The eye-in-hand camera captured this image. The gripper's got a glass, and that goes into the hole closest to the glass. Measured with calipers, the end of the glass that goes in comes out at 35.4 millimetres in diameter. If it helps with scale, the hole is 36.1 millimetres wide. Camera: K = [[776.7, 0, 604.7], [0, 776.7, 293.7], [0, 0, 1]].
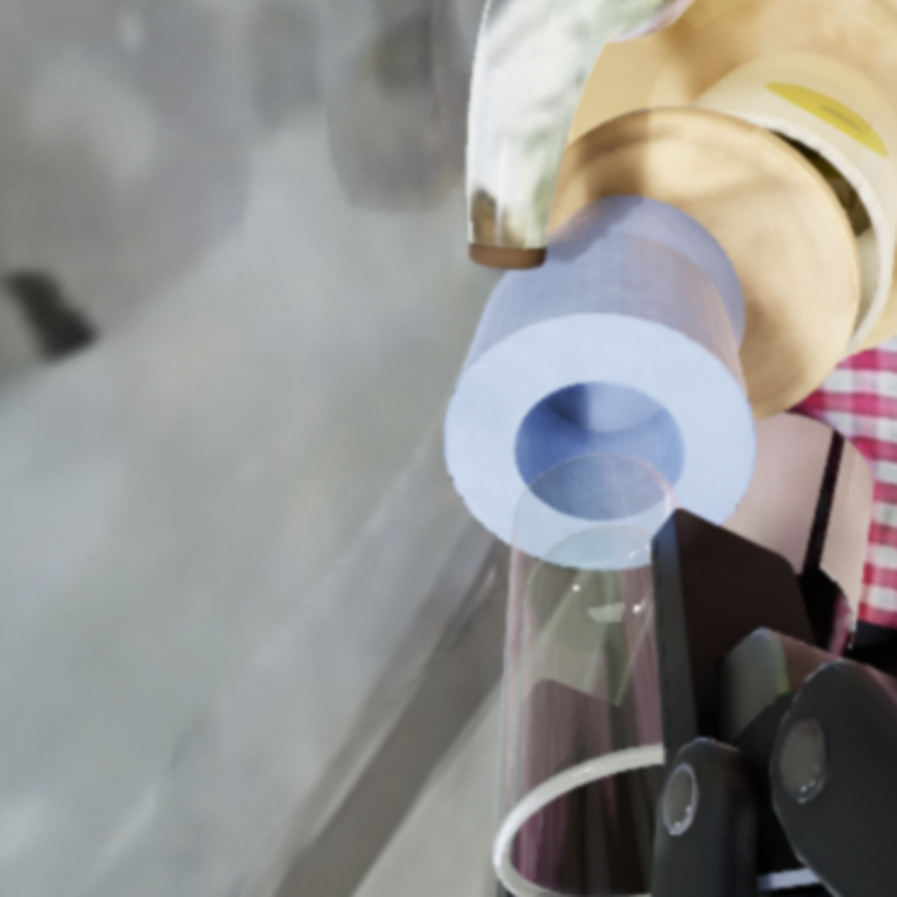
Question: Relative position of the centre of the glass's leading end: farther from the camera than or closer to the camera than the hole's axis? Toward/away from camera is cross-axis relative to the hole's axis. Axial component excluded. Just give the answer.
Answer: closer
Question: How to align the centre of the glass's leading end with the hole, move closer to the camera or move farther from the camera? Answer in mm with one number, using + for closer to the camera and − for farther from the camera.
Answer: -3
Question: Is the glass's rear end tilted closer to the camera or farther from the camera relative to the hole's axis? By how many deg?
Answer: farther, 5 degrees
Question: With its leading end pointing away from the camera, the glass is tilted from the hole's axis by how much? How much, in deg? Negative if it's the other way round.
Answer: -5
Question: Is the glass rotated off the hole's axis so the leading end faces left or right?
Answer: left
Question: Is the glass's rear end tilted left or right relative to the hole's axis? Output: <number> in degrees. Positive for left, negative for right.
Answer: -10
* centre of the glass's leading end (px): (594, 509)
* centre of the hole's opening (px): (599, 454)
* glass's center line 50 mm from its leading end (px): (642, 791)
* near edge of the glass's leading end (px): (599, 448)
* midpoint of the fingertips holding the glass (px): (647, 628)
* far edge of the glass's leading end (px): (590, 564)
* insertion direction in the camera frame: [0.03, -0.43, 0.90]
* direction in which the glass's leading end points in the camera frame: [-0.14, -0.51, 0.85]
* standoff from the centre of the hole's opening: 20 mm
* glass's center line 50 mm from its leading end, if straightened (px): (578, 774)
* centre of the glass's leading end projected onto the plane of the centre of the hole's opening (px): (598, 444)
